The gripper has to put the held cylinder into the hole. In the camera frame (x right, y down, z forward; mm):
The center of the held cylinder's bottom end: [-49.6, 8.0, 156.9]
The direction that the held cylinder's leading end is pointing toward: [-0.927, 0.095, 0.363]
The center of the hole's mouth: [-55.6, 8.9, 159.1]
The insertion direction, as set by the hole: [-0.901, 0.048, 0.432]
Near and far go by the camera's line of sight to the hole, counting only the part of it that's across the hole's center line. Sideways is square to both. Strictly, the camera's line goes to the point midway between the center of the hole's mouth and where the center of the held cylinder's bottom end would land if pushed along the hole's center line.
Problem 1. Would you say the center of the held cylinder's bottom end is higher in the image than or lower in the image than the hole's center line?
higher
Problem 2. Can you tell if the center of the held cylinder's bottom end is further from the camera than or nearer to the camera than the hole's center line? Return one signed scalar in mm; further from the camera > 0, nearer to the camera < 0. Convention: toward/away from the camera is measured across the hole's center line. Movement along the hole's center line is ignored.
0.6
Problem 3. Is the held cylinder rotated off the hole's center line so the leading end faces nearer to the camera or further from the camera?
nearer
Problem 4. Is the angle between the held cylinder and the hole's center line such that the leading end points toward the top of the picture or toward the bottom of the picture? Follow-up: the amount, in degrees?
down, 3°
